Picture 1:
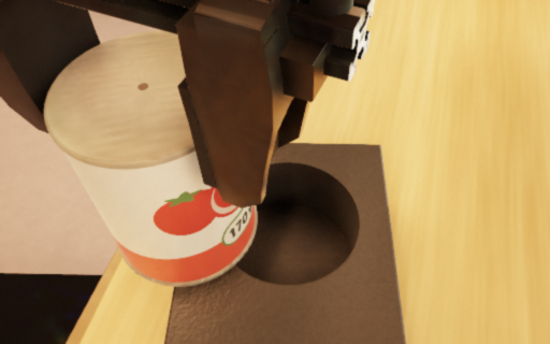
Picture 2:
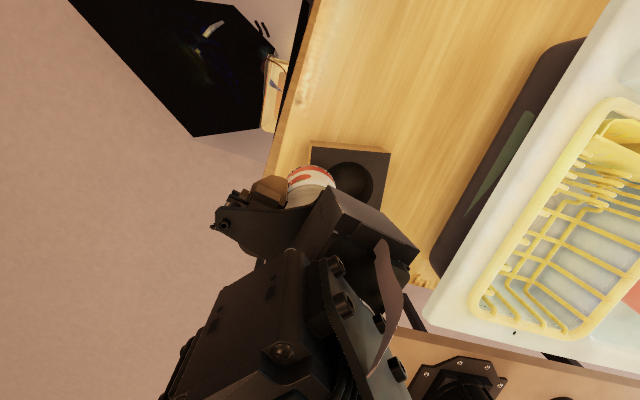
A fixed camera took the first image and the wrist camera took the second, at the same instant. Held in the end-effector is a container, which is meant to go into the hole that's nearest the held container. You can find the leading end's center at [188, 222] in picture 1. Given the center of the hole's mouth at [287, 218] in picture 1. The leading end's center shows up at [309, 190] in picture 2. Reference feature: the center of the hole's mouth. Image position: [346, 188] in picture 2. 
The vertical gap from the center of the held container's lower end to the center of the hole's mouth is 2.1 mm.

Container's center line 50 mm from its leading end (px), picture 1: [151, 113]
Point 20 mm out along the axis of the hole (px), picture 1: [288, 182]
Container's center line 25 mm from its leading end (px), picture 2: [310, 200]
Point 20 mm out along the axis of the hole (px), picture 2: [350, 196]
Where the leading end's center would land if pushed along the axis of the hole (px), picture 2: [309, 189]
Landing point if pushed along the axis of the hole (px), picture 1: [189, 226]
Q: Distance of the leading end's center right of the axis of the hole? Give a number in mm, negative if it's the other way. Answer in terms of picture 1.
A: -32.8
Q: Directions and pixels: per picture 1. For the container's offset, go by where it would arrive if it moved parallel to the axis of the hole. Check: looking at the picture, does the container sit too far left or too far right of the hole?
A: Too far left
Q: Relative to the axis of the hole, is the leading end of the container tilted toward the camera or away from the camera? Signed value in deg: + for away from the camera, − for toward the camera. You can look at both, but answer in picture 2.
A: 1
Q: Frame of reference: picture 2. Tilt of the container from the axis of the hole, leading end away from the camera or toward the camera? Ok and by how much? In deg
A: Away, 1°
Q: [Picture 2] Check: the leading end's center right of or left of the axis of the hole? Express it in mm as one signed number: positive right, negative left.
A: -31.4
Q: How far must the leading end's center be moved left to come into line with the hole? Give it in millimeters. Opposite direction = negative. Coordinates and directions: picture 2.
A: -31.4
